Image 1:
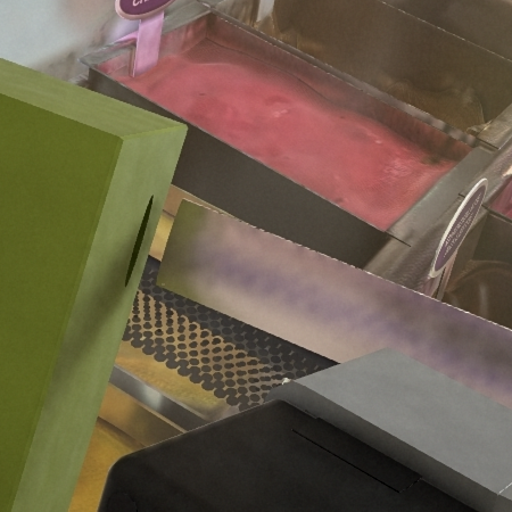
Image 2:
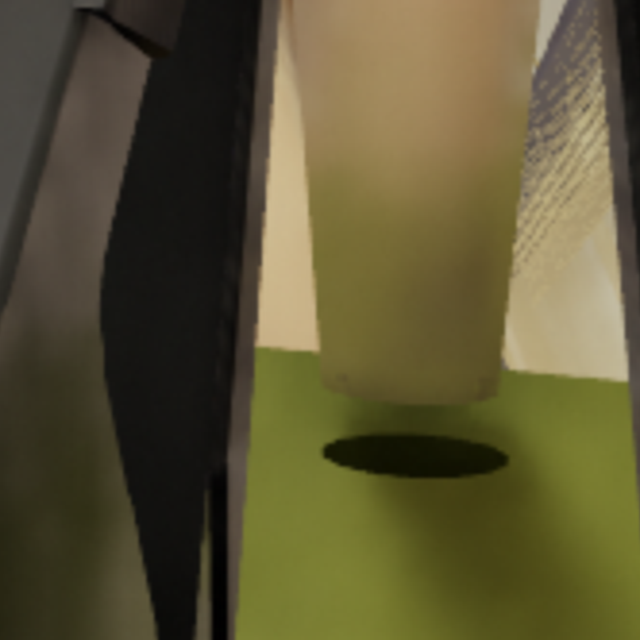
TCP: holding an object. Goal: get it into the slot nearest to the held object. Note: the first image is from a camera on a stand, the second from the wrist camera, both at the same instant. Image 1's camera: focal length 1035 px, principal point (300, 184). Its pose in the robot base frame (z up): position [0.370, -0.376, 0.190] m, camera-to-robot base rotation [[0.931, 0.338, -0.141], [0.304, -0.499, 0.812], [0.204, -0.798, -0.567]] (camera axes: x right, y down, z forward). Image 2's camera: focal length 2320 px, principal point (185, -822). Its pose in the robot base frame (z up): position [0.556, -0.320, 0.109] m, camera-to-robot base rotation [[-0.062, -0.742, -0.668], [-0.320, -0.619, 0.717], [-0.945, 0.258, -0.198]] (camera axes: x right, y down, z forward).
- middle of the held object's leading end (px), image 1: (169, 241)
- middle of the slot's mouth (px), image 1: (138, 241)
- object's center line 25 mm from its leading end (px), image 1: (300, 295)
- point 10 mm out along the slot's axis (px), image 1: (192, 262)
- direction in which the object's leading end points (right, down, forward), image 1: [-0.91, -0.35, 0.22]
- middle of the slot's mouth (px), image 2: (414, 455)
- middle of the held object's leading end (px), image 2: (409, 386)
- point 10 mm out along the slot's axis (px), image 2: (414, 414)
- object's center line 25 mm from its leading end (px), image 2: (410, 298)
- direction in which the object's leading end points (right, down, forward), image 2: [0.07, 0.68, 0.73]
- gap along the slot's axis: 4.0 mm
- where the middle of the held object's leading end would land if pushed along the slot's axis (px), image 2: (409, 403)
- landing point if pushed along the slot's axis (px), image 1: (148, 233)
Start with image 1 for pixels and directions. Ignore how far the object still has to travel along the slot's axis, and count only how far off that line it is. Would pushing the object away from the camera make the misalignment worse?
Yes
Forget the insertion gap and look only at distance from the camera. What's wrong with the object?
Too far from the camera.
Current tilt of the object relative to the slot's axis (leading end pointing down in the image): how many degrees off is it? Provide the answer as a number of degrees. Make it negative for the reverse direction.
-2
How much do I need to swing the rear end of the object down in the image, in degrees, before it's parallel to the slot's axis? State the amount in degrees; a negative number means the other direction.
-2
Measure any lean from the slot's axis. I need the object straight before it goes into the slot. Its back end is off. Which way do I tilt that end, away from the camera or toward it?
Away from the camera.
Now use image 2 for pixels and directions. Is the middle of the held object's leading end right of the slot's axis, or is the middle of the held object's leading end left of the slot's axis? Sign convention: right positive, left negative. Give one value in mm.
-0.5
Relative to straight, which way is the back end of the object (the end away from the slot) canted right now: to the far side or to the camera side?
Camera side
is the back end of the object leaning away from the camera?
no
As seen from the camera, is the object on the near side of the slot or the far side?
far
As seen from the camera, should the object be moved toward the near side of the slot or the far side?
near
